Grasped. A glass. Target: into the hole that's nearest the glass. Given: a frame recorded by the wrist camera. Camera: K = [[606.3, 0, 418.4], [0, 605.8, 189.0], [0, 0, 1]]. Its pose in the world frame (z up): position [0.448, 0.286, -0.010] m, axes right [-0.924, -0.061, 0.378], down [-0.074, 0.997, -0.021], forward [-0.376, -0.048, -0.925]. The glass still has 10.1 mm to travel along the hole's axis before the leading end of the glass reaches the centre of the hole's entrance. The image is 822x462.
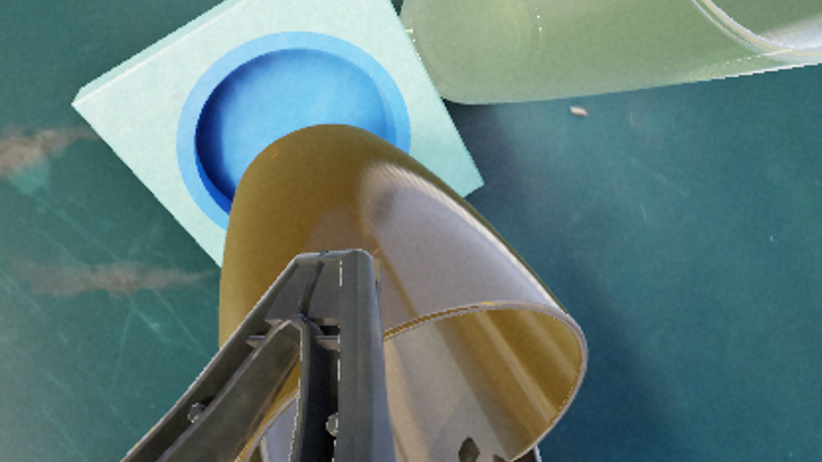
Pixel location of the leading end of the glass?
[319, 193]

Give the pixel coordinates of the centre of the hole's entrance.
[300, 148]

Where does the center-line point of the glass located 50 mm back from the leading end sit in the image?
[377, 323]

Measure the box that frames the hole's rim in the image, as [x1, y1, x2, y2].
[194, 48, 396, 235]

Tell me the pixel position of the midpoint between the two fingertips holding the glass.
[429, 344]

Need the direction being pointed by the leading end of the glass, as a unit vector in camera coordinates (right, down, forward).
[-0.38, -0.59, 0.71]

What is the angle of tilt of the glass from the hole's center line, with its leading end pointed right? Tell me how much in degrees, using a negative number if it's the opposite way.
-1

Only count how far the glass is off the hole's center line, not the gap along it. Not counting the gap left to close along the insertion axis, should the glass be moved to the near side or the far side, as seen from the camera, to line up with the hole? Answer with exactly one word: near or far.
near

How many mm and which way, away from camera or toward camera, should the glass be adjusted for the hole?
10.9 mm toward the camera.

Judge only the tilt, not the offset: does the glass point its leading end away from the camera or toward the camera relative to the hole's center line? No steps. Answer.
toward

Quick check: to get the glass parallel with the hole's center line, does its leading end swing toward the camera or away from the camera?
away

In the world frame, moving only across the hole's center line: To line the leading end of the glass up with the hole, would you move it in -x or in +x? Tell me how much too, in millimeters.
+x, 5.5 mm

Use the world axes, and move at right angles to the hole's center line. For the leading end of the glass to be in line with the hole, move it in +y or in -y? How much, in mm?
-y, 8.4 mm

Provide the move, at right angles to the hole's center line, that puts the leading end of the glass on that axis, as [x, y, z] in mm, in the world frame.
[5.5, -8.4, 4.1]

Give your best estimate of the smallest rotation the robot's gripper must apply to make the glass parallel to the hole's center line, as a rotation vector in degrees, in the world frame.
[11, 6, -3]

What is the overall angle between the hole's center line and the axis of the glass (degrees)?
13°
